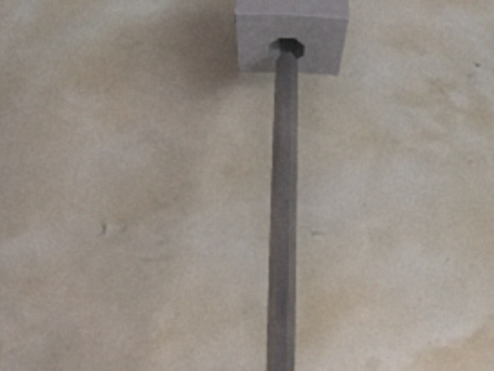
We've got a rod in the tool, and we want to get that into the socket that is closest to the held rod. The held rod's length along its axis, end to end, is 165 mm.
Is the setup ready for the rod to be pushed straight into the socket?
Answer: No. Move the rod 1.8 mm further from the camera. Then guide it straight in.
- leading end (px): (286, 53)
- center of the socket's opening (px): (286, 49)
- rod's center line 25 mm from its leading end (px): (285, 124)
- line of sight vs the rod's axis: 41 degrees
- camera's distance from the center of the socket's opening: 13.7 cm
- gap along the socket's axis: 3.6 mm
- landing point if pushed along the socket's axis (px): (287, 44)
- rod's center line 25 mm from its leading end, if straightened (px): (284, 125)
